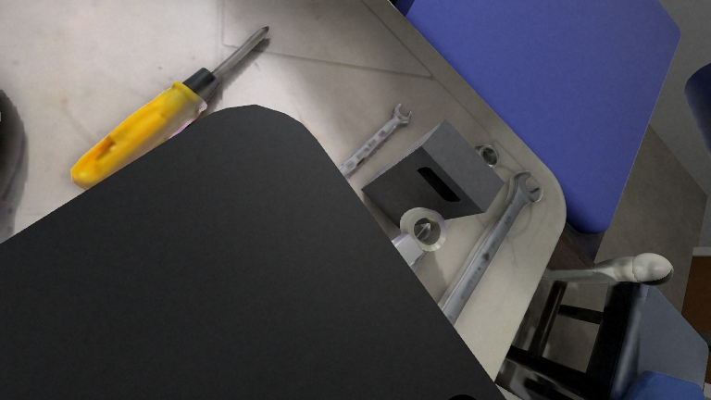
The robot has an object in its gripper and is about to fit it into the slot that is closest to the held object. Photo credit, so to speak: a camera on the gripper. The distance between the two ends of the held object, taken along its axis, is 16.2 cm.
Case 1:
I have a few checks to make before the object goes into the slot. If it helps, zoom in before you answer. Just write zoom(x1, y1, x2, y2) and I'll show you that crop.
zoom(360, 130, 530, 300)
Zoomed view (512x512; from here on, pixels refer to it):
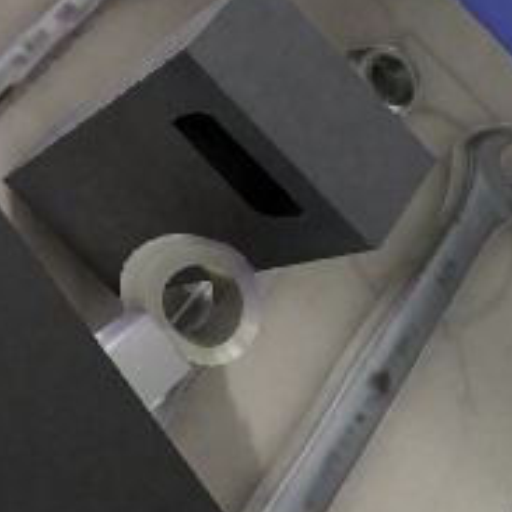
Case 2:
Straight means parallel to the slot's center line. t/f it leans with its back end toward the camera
false
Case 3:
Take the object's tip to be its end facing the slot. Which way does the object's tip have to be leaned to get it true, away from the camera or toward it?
Away
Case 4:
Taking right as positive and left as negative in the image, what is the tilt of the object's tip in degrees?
12°
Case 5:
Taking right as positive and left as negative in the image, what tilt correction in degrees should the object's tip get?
-12°
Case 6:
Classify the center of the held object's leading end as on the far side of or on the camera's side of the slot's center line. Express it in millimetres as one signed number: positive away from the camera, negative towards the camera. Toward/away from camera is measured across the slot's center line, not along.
13.3
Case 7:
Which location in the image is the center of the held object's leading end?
(240,260)
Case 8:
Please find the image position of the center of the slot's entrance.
(235,166)
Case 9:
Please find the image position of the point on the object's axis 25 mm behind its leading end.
(133,347)
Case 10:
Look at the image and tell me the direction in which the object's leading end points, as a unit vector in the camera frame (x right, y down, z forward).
[0.79, -0.58, 0.19]
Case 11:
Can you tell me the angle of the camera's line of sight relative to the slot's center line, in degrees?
55 deg
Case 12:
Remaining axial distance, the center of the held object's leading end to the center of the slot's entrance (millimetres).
6.6 mm
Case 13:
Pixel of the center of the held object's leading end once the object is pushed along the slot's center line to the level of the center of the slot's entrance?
(259,234)
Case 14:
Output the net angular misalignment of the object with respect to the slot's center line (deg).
14 deg
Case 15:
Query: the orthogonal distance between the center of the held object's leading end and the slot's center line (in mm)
16.7 mm
